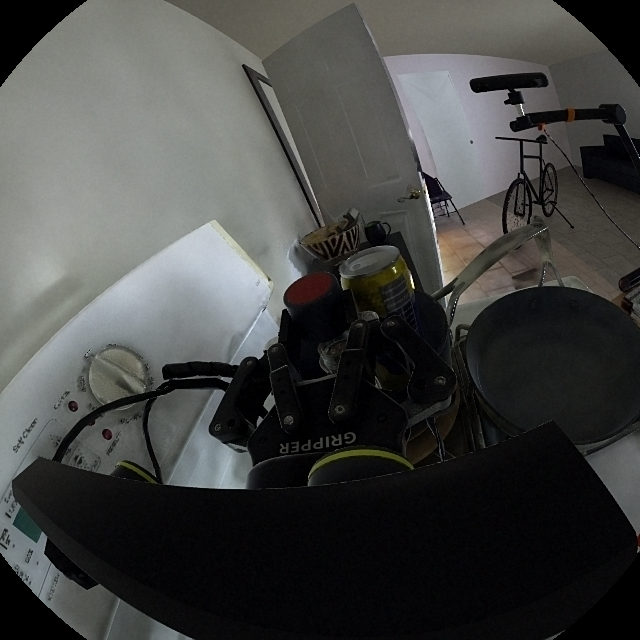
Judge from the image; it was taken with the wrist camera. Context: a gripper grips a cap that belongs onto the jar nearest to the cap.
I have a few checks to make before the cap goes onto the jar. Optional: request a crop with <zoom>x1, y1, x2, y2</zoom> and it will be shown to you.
<zoom>270, 260, 390, 380</zoom>
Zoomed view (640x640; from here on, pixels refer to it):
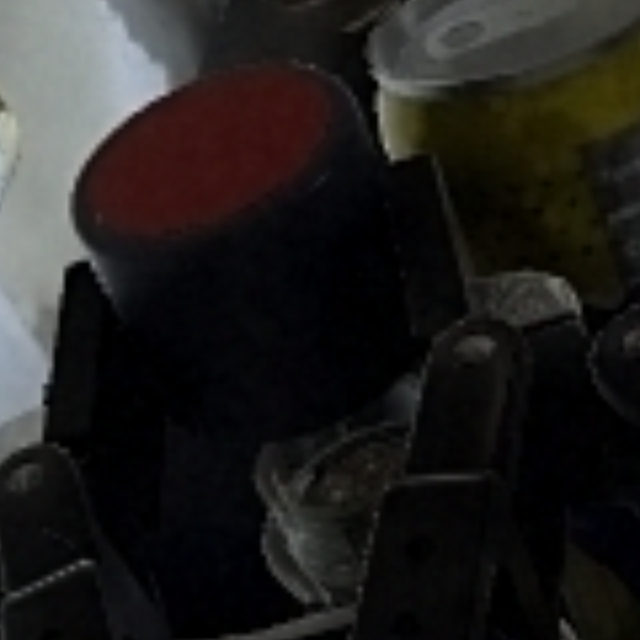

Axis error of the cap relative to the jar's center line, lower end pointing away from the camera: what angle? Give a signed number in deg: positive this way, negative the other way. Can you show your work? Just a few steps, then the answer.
If it were straight, the cap would be seen about 60° from end-on
It's seen about 52° from end-on
Its top leans 60 - 52 = 8° towards the camera, so its lower end points away from the camera
Answer: +8

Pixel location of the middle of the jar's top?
(353, 442)

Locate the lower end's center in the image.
(293, 330)

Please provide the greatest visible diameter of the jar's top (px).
216 px

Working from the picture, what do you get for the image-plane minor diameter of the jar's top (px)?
122 px

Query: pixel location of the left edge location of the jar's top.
(255, 489)

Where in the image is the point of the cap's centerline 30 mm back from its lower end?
(217, 169)

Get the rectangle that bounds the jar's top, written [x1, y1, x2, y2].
[254, 374, 454, 517]

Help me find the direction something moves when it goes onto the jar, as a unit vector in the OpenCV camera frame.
[0.38, 0.79, 0.48]

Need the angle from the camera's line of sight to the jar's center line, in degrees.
55°

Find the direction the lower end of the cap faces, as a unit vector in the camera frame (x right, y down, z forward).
[0.35, 0.71, 0.61]

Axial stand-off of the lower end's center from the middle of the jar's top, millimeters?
24.1 mm

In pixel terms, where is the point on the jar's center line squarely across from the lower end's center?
(294, 319)

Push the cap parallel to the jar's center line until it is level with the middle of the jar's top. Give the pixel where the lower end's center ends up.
(352, 454)
